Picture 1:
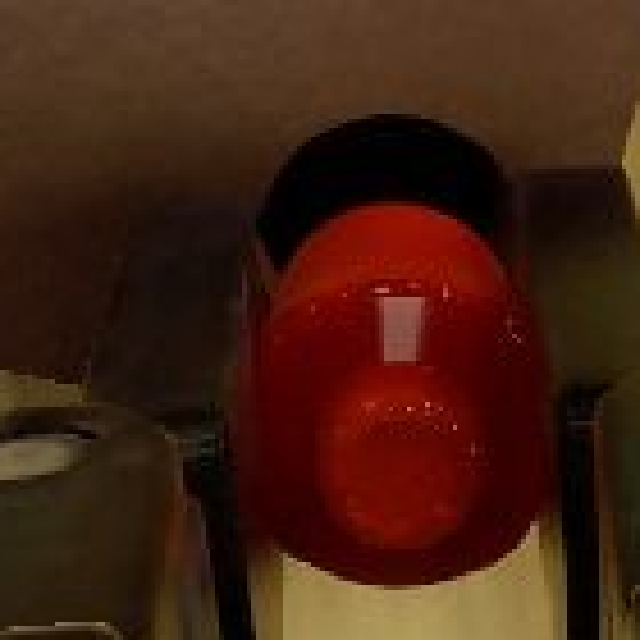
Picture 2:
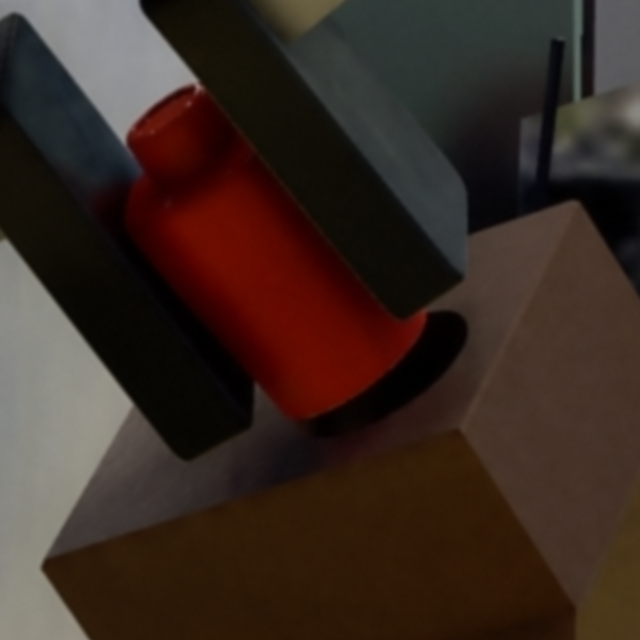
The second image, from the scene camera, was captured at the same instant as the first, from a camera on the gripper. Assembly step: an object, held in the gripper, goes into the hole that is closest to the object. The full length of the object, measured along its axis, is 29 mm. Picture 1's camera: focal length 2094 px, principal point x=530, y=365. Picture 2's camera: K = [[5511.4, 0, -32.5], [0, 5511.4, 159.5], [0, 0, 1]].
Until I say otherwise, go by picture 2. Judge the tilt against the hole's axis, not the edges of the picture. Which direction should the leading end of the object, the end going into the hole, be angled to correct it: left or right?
left
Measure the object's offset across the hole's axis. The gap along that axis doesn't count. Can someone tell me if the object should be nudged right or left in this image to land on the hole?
It should be nudged right.
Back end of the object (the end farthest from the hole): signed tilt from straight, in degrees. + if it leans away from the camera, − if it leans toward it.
4.6°
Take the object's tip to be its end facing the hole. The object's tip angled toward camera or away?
toward
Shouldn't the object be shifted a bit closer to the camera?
No
